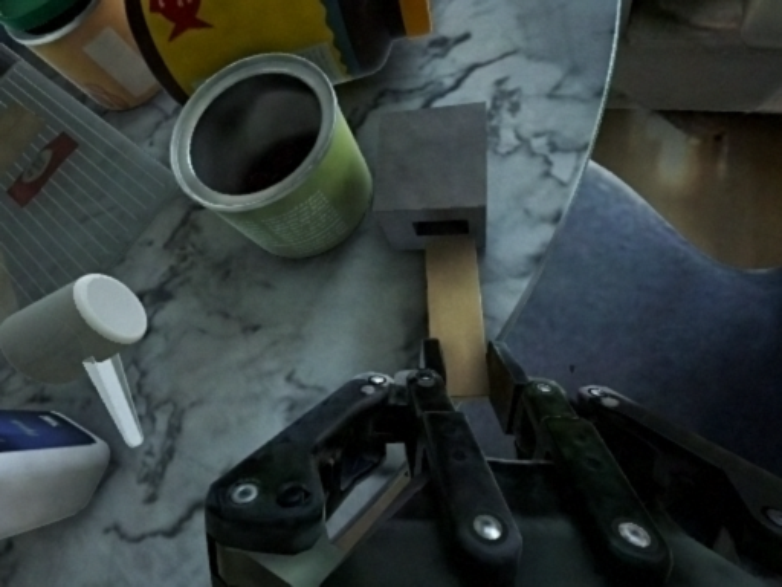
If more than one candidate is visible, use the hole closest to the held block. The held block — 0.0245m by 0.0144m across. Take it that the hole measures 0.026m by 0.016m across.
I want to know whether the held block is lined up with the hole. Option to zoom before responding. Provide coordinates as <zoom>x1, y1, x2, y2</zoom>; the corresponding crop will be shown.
<zoom>320, 150, 600, 430</zoom>
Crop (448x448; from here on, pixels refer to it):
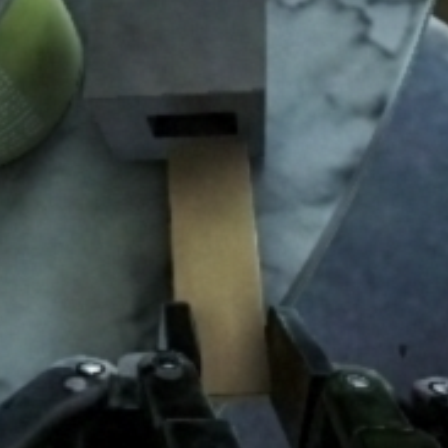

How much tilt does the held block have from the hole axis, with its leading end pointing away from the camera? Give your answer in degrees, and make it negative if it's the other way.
+7

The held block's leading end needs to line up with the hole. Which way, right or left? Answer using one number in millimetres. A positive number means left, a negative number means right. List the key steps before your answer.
Leading end at (207, 156), hole at (192, 125)
Gap along the axis ≈ 3.9 mm
Pushed straight in, it lands at (207, 145)
Its miss has a component of 15.2 px right
Scale that way ≈ 3.26 px/mm
Offset = 15.2 / 3.26 = 4.7 mm
So: +4.7

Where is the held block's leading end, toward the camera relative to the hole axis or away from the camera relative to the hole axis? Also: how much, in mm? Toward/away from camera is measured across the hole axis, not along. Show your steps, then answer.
Leading end at (207, 156), hole at (192, 125)
Gap along the axis ≈ 3.9 mm
Pushed straight in, it lands at (207, 145)
Its miss has a component of 19.3 px away from the camera
Scale that way ≈ 1.35 px/mm
Offset = 19.3 / 1.35 = 14.3 mm
So: 14.3 mm away

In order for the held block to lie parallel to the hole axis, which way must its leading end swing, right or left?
right

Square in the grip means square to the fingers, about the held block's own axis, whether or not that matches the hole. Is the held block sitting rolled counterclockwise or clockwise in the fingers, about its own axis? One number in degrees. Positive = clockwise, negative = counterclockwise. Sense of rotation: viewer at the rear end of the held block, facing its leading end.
-11

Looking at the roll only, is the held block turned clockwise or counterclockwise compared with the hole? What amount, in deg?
3 degrees clockwise

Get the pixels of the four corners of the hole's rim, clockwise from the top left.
(145, 115), (235, 111), (237, 135), (154, 138)

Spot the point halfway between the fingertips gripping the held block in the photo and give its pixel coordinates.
(222, 334)

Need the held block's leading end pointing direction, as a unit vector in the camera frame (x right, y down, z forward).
[0.00, -0.92, 0.39]

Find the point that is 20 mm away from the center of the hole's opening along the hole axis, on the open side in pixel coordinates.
(190, 188)
